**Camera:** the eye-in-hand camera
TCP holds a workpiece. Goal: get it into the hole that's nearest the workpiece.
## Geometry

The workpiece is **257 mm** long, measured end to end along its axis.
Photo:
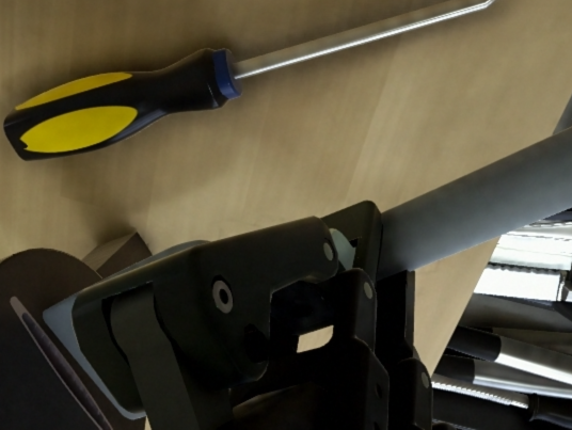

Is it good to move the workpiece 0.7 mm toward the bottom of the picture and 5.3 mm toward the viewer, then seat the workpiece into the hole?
No. Tilt the workpiece's tail end 5° toward the bottom of the picture, pivoting on its leading end. Then make that move, and push it straight in.
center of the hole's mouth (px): (68, 376)
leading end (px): (84, 369)
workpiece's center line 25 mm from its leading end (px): (139, 346)
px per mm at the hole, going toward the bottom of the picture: 2.9
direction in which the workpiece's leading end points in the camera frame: [-0.85, 0.41, 0.33]
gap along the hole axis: 3.1 mm
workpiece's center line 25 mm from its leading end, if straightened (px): (142, 353)
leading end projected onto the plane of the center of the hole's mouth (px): (77, 371)
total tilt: 6°
